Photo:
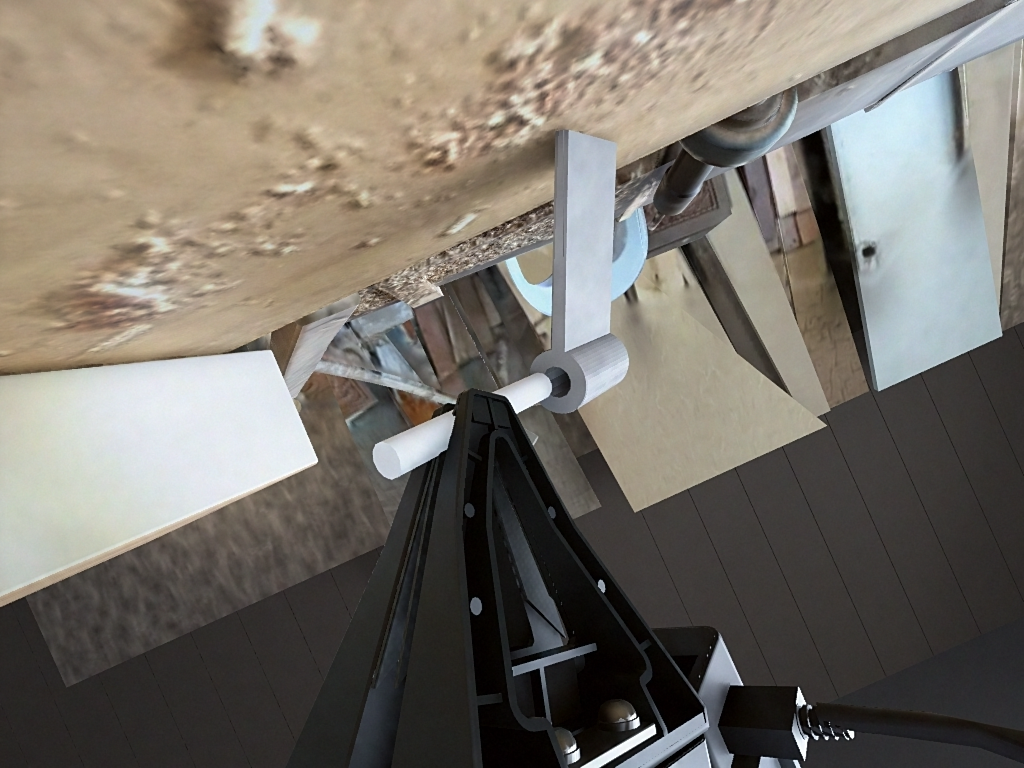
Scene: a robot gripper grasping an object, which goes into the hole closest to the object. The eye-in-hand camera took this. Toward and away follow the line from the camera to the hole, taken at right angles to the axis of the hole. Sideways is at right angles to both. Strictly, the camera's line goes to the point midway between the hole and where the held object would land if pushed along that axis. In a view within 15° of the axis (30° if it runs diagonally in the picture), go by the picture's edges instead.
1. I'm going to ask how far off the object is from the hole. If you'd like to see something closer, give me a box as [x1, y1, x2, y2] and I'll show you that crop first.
[500, 330, 600, 430]
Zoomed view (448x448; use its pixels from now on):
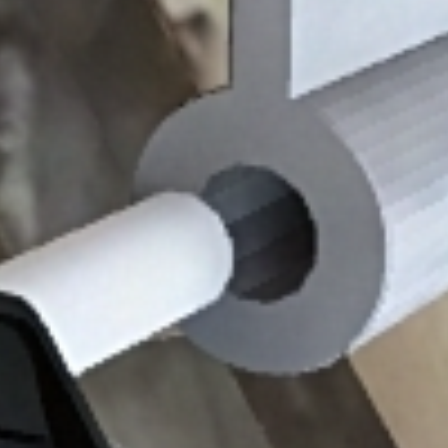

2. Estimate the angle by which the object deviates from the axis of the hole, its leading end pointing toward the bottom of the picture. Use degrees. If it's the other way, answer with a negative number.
0

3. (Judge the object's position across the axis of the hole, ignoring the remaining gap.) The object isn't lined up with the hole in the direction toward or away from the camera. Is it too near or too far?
Too far
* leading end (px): [179, 250]
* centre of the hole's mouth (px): [253, 234]
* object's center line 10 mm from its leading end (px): [96, 290]
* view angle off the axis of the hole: 34°
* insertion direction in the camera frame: [0.57, -0.26, 0.78]
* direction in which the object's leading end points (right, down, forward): [0.55, -0.24, 0.80]
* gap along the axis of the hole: 2.7 mm
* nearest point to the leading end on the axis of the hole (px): [232, 244]
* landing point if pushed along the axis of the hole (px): [201, 239]
